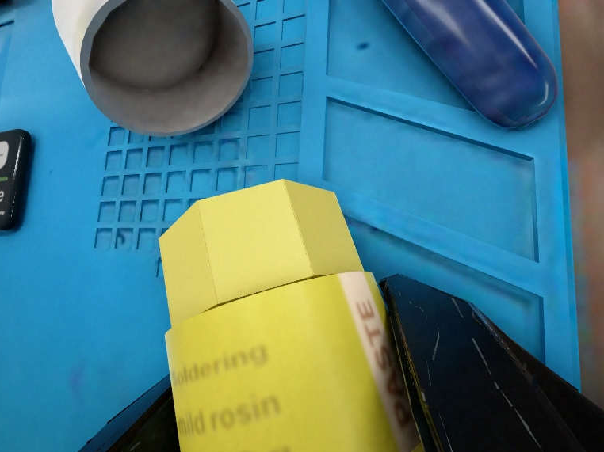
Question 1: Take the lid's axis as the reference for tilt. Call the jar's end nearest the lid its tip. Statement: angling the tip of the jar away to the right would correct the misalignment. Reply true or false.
false
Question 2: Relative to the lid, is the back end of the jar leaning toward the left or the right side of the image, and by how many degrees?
Toward the left side, 15 degrees
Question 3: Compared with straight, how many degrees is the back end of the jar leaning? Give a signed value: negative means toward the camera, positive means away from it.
-2°
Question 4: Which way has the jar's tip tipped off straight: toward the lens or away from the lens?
Away from the lens, by 2°.
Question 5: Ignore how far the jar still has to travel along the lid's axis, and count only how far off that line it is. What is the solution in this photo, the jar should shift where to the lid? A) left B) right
B
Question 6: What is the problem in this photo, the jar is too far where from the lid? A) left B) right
A
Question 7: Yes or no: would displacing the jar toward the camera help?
Yes
